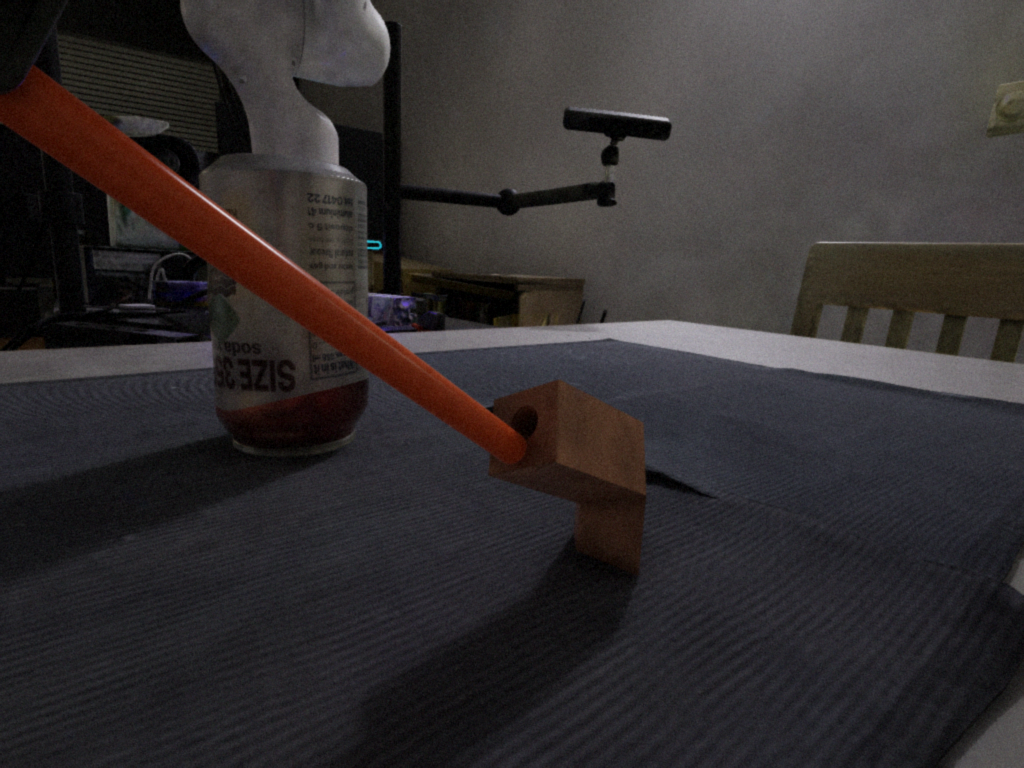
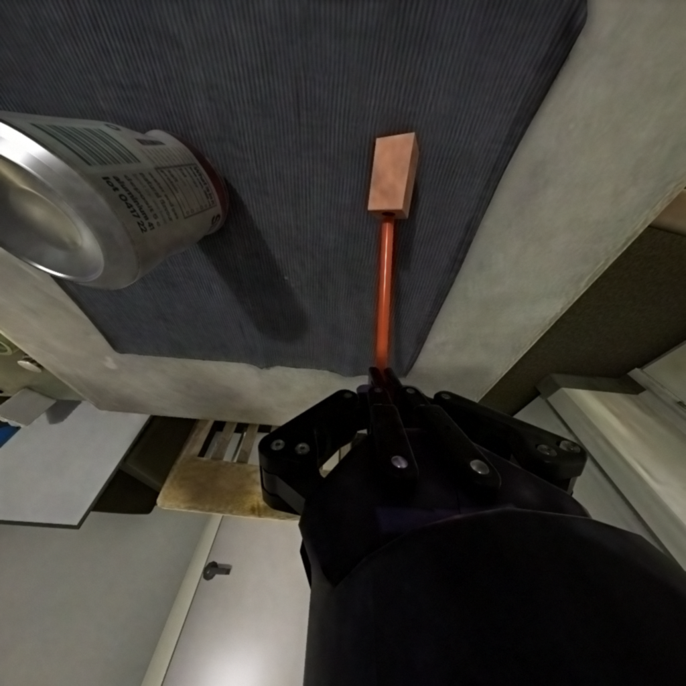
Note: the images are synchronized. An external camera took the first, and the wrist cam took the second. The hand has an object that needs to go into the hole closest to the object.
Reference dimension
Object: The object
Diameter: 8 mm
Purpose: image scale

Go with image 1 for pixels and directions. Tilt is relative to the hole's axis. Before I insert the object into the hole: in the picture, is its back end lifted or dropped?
Lifted

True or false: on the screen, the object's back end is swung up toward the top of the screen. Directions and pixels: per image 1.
True

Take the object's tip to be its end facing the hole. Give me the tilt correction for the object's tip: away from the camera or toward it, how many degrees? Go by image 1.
Toward the camera, 5°

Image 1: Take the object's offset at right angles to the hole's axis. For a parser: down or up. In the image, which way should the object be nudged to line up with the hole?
up

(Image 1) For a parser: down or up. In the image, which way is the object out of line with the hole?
down

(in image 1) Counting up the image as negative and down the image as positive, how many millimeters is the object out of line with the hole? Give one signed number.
+7.2 mm

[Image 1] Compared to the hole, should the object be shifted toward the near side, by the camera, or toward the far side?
Toward the far side, 1.4 mm.
